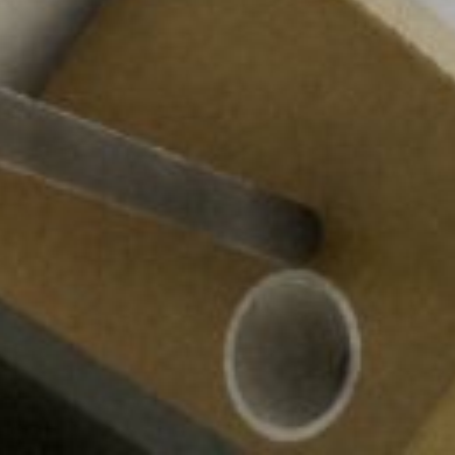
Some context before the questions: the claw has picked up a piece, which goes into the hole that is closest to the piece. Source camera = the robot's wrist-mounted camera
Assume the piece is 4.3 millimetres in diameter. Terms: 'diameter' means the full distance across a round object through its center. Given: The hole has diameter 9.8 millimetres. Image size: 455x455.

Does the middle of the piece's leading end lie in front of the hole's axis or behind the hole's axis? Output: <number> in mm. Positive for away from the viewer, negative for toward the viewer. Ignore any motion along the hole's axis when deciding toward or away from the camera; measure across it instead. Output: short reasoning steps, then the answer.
Leading end at [296, 235], hole at [290, 353]
Gap along the axis ≈ 0.5 mm
Pushed straight in, it lands at [300, 236]
Its miss has a component of 20.9 px away from the viewer
Scale that way ≈ 11.88 px/mm
Offset = 20.9 / 11.88 = 1.8 mm
So: +1.8
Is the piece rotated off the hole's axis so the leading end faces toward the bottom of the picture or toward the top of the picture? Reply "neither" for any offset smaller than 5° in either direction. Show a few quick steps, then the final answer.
Leading end at [296, 235]
20 mm back along its center line: [106, 165]
If it were straight, that would be at [102, 163]
The difference has a component of 0.9 px toward the bottom of the picture
At about 15.86 px/mm, that's 0.9 / 15.86 = 0.1 mm
Its tail end leans asin(0.1 / 20) = 0° that way
So: neither
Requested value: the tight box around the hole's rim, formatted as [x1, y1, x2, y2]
[233, 280, 350, 429]
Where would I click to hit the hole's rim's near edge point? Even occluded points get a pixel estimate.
[348, 375]
